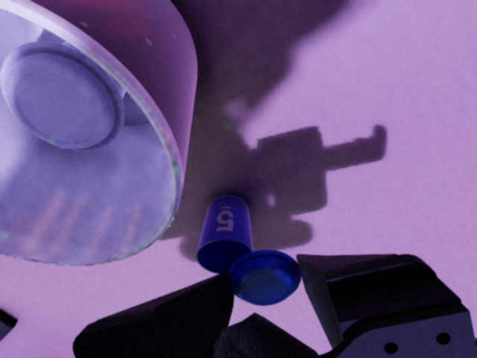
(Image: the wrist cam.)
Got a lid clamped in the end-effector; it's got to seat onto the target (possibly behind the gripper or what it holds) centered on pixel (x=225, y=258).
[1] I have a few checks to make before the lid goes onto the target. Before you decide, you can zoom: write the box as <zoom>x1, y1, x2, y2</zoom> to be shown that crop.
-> <zoom>140, 108, 390, 358</zoom>
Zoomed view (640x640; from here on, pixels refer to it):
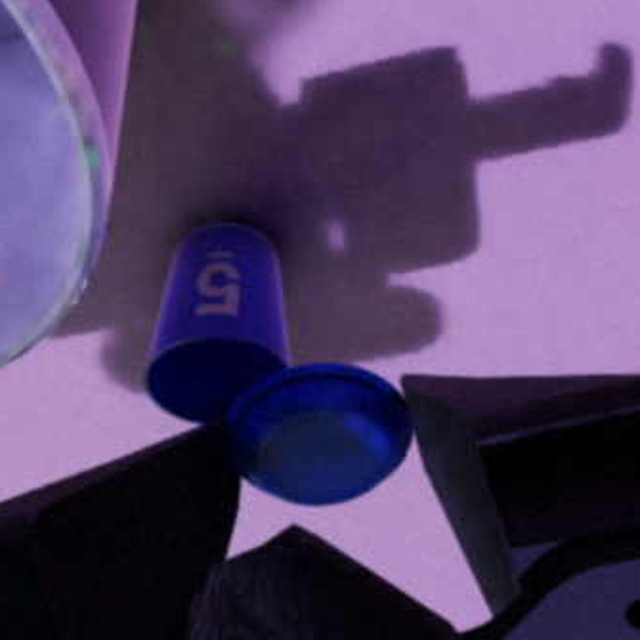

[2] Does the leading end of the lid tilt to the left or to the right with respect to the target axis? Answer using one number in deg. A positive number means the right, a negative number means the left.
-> -3

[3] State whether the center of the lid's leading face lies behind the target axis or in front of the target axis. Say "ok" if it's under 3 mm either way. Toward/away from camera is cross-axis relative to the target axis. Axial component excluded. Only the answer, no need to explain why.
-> Behind

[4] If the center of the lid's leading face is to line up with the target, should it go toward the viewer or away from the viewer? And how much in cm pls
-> Toward, 0.6 cm

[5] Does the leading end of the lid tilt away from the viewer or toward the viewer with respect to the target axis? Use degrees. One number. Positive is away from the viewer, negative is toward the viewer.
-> 11

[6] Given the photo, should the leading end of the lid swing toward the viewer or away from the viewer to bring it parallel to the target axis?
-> Toward

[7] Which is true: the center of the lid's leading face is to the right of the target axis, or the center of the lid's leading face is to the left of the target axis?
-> Right

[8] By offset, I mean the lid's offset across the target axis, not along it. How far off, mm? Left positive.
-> -21 mm
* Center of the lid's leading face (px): (318, 430)
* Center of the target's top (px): (218, 384)
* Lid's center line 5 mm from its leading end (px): (320, 449)
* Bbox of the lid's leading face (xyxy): [225, 359, 411, 493]
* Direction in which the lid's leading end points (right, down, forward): [-0.03, -0.49, 0.87]
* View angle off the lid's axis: 47°
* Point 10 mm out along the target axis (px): (215, 427)
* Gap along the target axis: 0.6 cm
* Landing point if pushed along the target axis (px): (317, 404)
